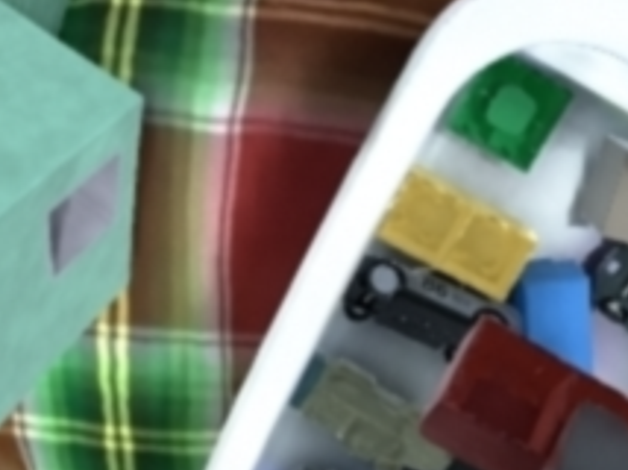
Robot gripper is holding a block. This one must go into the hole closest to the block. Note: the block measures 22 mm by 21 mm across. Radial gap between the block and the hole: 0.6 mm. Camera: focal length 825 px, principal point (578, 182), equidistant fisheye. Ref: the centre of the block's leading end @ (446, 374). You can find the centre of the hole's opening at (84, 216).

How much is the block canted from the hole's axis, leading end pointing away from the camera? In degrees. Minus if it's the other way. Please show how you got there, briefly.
If it were straight, the block would be seen about 91° from end-on
It's seen about 95° from end-on
Its tail end leans 95 - 91 = 4° farther from the camera, so its leading end points closer to the camera
Answer: -4

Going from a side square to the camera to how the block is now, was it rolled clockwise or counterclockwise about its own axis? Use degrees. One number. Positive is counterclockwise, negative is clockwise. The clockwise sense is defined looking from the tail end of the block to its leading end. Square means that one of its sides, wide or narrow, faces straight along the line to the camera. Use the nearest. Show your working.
Across its leading end, its midline runs from (423, 418) to (468, 333)
Square to the camera, that would run from (419, 421) to (473, 328)
So it's rolled about 27° clockwise
Answer: -27

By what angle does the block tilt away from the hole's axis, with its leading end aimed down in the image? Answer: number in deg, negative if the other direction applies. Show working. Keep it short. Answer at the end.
Leading end at (446, 374)
20 mm back along its center line: (531, 423)
If it were straight, that would be at (533, 422)
The difference has a component of 1.6 px down in the image
At about 4.85 px/mm, that's 1.6 / 4.85 = 0.3 mm
Its tail end leans asin(0.3 / 20) = 1° that way, so its leading end points up in the image
Answer: -1

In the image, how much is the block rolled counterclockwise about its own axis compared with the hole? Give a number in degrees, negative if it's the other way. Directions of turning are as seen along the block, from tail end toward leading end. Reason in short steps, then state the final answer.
Across its leading end, its midline runs from (423, 418) to (468, 333)
Matched to the hole, that would run from (426, 415) to (465, 337)
So it's rolled about 10° counterclockwise
Answer: 10

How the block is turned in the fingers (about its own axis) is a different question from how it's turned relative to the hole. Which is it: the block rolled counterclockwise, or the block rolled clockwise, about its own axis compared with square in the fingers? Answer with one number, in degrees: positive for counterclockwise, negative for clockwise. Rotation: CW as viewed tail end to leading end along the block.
23
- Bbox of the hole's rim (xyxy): [48, 152, 119, 279]
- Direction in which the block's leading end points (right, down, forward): [-0.84, -0.53, -0.10]
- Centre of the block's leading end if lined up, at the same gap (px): (416, 427)
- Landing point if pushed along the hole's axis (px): (109, 164)
